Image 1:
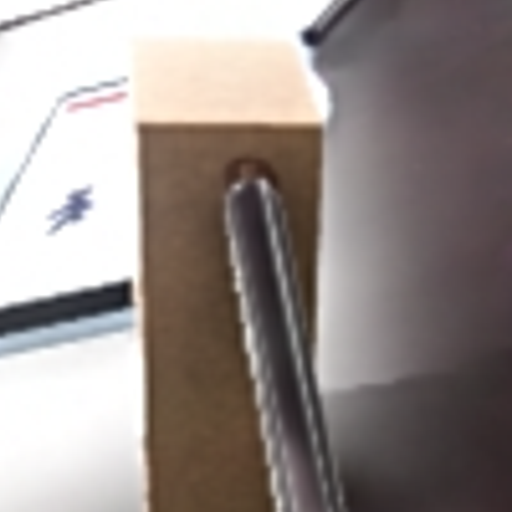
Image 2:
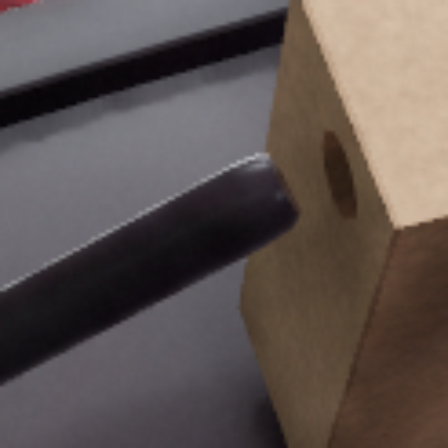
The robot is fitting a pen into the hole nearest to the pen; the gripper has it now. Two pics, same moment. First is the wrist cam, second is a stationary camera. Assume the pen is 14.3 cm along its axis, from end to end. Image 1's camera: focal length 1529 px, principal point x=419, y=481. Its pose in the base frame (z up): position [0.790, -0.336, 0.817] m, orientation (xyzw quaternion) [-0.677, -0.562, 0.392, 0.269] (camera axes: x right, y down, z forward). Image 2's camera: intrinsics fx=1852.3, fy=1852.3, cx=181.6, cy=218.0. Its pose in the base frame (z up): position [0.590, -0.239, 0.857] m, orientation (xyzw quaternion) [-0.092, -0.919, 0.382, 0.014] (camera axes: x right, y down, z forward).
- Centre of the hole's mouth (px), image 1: x=249, y=185
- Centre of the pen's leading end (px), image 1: x=250, y=195
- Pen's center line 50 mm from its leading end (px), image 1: x=299, y=448
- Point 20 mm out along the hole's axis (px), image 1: x=260, y=233
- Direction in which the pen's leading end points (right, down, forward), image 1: [-0.20, -0.82, 0.54]
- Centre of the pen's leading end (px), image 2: x=284, y=186
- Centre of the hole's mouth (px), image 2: x=339, y=177
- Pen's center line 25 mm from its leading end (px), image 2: x=72, y=299
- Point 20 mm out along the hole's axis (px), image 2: x=151, y=224
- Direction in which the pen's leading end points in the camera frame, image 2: [0.87, -0.46, -0.16]
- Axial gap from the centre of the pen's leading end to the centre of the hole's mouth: 6 mm
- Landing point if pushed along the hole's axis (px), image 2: x=339, y=172
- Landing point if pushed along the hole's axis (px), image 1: x=247, y=182

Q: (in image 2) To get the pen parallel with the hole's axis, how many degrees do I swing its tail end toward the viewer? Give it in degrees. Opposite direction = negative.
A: 20.0

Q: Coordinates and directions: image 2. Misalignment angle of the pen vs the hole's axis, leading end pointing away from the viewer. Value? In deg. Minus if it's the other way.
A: -20.0
